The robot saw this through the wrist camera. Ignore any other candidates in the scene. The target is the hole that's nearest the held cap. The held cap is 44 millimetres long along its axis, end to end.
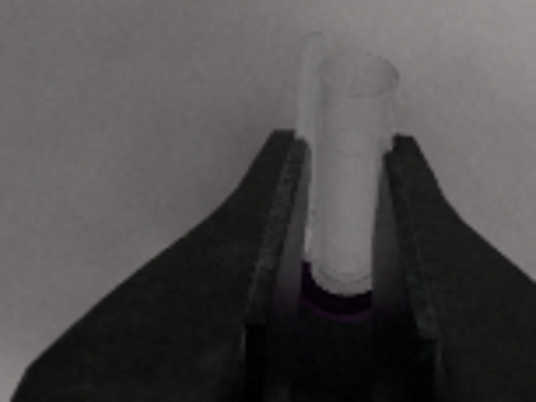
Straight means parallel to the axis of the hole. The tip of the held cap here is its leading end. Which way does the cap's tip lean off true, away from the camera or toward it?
Toward
